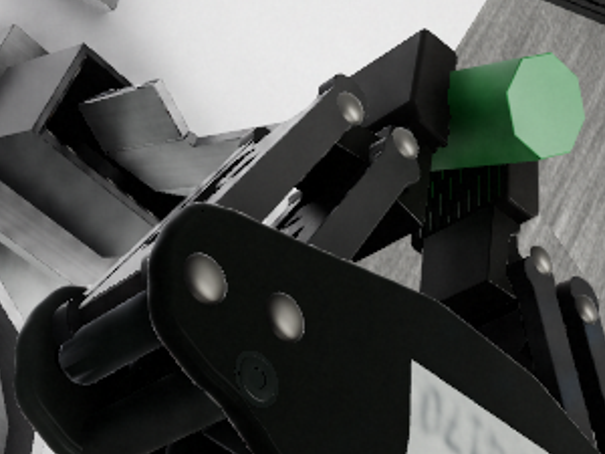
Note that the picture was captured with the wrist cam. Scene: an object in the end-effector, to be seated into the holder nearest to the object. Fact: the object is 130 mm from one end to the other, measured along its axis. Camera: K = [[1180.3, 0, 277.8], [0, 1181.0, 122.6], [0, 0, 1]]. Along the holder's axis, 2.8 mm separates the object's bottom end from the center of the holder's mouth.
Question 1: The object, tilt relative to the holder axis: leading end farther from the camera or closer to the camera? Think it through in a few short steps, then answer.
If it were straight, the object would be seen about 35° from end-on
It's seen about 26° from end-on
Its tail end leans 35 - 26 = 9° closer to the camera, so its leading end points farther from the camera
=> farther
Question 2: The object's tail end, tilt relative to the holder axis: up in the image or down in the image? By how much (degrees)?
0°
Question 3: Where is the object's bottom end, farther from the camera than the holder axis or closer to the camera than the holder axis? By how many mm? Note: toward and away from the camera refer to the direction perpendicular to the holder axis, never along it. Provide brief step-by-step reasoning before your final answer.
Leading end at [144, 148], holder at [136, 149]
Gap along the axis ≈ 2.8 mm
Pushed straight in, it lands at [137, 149]
Its miss has a component of 0.9 px farther from the camera
Scale that way ≈ 3.59 px/mm
Offset = 0.9 / 3.59 = 0.3 mm
=> 0.3 mm farther
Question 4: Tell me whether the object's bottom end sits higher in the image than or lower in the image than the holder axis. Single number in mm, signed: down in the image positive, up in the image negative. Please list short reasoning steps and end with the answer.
Leading end at [144, 148], holder at [136, 149]
Gap along the axis ≈ 2.8 mm
Pushed straight in, it lands at [137, 149]
Its miss has a component of 0.3 px up in the image
Scale that way ≈ 4.34 px/mm
Offset = 0.3 / 4.34 = 0.1 mm
=> -0.1
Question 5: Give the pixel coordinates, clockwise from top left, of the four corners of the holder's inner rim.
[87, 55], [219, 169], [183, 240], [43, 127]
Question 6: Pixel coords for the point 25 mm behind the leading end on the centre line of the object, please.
[196, 138]
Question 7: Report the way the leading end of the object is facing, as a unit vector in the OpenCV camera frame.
[-0.53, 0.10, 0.84]
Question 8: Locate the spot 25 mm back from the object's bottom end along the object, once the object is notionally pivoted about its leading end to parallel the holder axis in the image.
[211, 135]
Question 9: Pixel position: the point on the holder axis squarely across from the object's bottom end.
[143, 148]
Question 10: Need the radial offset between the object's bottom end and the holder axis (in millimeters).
0.3
